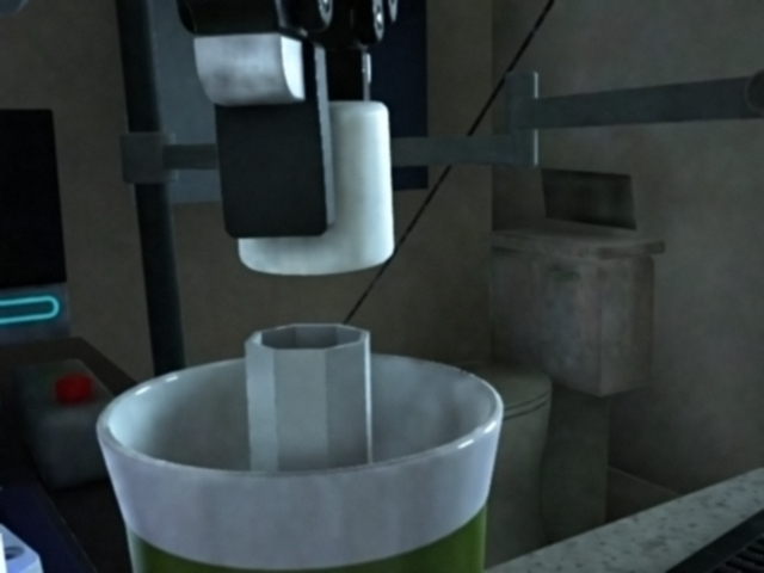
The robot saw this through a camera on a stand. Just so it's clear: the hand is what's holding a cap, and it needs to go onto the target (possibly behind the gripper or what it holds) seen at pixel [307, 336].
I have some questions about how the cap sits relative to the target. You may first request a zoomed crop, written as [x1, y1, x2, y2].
[200, 210, 430, 440]
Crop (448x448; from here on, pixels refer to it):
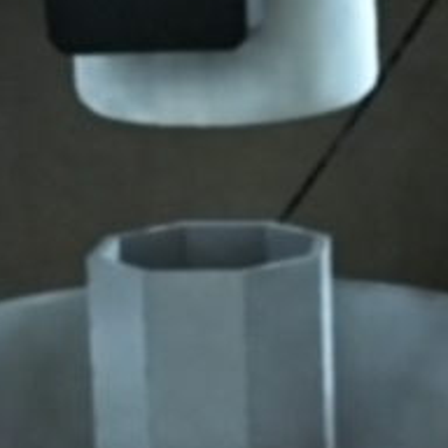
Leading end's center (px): [228, 96]
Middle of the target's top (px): [209, 246]
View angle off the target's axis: 77 deg

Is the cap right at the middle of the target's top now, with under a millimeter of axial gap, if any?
No
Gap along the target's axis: 18 mm
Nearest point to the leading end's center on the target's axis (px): [204, 96]
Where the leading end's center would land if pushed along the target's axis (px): [233, 246]

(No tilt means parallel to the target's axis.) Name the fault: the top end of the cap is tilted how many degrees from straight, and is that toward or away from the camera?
4 degrees toward the camera

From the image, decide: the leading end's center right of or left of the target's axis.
Right

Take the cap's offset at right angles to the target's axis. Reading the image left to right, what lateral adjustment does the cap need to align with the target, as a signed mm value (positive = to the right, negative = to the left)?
-3 mm

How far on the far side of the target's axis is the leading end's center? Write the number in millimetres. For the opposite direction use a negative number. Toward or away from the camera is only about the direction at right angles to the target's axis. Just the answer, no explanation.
-1

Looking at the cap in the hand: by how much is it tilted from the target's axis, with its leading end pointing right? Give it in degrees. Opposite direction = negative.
1
